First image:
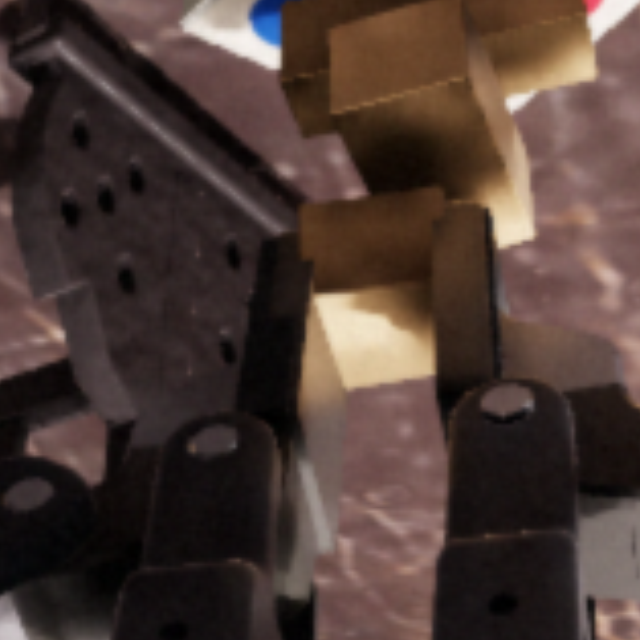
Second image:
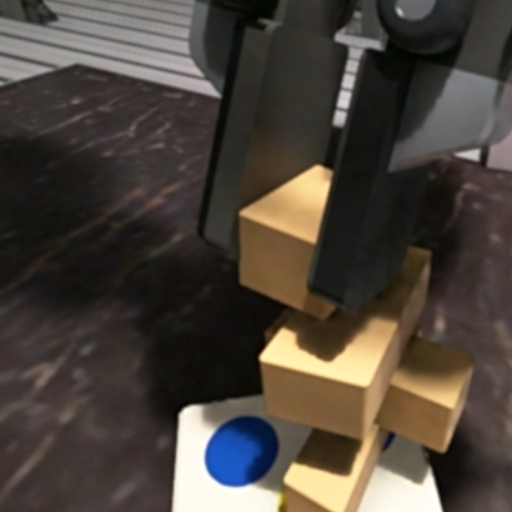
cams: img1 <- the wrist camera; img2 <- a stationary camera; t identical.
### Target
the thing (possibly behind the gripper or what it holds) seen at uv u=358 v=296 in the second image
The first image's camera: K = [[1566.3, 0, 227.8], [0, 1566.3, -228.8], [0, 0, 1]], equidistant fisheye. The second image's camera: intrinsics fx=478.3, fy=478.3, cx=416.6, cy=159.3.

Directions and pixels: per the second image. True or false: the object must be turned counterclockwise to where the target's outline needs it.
True
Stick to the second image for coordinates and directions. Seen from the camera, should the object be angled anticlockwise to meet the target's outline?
Yes
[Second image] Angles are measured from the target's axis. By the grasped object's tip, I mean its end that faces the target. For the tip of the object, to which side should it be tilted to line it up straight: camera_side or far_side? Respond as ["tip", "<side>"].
["tip", "far_side"]
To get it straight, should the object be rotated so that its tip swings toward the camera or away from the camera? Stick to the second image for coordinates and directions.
Away from the camera
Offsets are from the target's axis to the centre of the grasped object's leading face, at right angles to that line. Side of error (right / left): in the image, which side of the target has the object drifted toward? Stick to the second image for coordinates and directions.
Left
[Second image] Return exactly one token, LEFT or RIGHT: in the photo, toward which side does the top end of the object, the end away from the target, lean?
RIGHT
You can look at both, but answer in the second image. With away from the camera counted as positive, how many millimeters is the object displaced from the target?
1.5 mm
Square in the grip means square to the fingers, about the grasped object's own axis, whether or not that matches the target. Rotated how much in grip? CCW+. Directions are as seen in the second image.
+3°
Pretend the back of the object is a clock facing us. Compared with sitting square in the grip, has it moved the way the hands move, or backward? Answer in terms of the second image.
It has moved backward, 3°.
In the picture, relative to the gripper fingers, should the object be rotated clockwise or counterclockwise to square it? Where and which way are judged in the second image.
It should be rotated clockwise.
